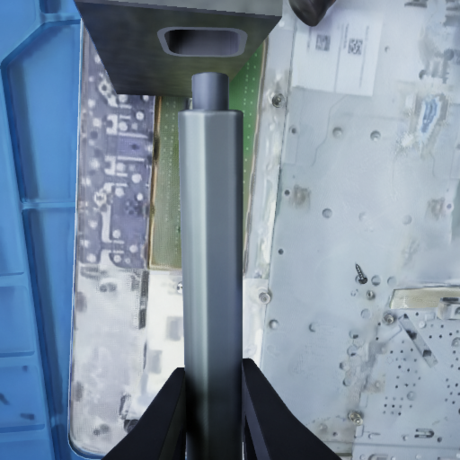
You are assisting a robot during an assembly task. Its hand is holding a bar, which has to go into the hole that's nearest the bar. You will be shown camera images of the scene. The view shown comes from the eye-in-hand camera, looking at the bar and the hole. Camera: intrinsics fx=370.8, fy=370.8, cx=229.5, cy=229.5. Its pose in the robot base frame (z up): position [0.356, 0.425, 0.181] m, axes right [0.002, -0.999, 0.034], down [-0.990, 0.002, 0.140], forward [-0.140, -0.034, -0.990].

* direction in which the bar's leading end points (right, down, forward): [0.00, -0.99, -0.16]
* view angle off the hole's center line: 71 degrees
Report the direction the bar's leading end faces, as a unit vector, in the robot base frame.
[1.00, 0.01, 0.02]
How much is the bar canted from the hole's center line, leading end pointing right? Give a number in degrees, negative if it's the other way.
0
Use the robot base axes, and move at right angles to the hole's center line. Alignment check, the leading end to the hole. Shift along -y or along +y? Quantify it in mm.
2 mm +y
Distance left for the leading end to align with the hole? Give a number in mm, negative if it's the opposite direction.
+2
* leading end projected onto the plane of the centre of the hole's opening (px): x=210, y=43
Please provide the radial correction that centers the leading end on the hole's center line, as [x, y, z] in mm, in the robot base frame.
[0.0, 1.8, -0.3]
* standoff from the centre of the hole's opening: 8 mm
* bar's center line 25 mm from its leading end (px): x=211, y=173
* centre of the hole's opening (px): x=203, y=43
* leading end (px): x=210, y=76
